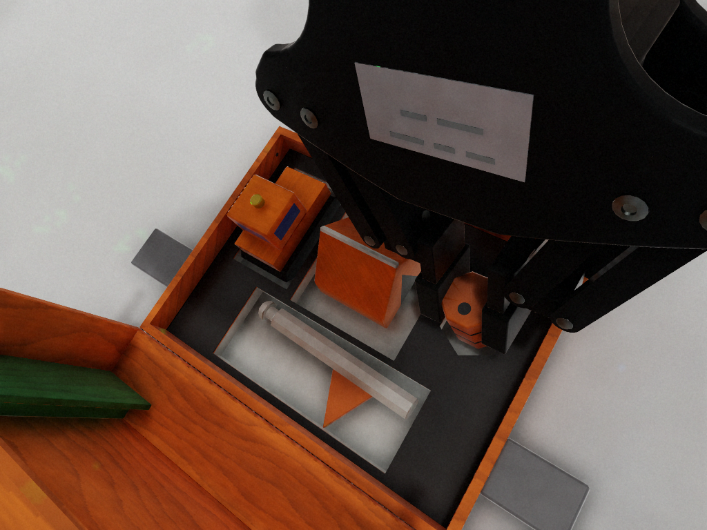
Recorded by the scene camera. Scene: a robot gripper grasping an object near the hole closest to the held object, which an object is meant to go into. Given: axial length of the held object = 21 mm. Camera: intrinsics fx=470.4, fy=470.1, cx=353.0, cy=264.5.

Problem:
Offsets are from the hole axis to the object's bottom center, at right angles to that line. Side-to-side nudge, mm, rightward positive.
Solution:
-1.8 mm
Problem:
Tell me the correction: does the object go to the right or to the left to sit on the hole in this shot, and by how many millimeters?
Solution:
To the left, 1.8 millimeters
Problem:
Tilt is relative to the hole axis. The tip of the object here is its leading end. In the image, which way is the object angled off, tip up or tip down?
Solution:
Tip down
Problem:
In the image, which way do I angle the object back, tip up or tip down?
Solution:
Tip up
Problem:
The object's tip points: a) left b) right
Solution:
b
